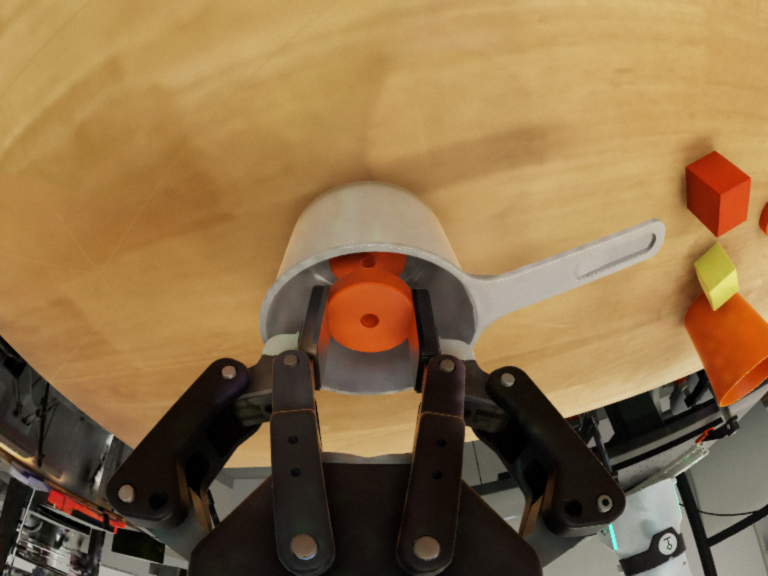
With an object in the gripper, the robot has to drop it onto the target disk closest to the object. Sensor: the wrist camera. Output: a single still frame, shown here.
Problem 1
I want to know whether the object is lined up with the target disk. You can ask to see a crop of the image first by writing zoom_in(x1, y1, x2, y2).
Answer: zoom_in(270, 200, 460, 390)
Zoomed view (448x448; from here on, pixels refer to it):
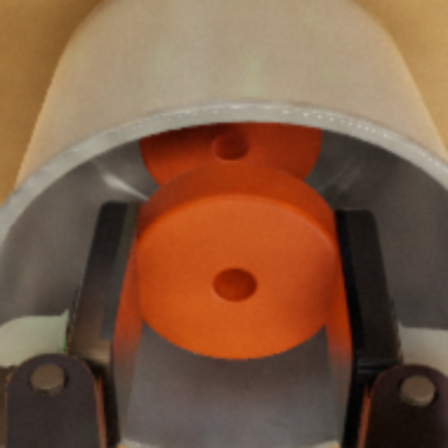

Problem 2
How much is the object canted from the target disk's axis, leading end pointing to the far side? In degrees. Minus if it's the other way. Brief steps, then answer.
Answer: If it were straight, the object would be seen about 45° from end-on
It's seen about 39° from end-on
Its back end leans 45 - 39 = 6° to the near side, so its leading end points to the far side
=> 6

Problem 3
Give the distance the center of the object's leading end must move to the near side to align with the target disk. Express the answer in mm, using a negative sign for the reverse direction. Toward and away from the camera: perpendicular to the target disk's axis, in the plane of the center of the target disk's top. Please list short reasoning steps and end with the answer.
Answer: Leading end at (236, 247), target disk at (230, 145)
Gap along the axis ≈ 28.7 mm
Pushed straight on, it lands at (231, 146)
Its miss has a component of 0.8 px to the far side
Scale that way ≈ 3.92 px/mm
Offset = 0.8 / 3.92 = 0.2 mm
=> 0.2

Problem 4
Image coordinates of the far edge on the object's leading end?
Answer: (239, 323)

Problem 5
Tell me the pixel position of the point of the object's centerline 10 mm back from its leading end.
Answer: (235, 285)

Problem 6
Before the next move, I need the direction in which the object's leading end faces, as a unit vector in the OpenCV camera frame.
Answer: [-0.01, -0.59, 0.81]

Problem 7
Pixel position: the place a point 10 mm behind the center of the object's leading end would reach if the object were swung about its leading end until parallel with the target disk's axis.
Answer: (238, 289)
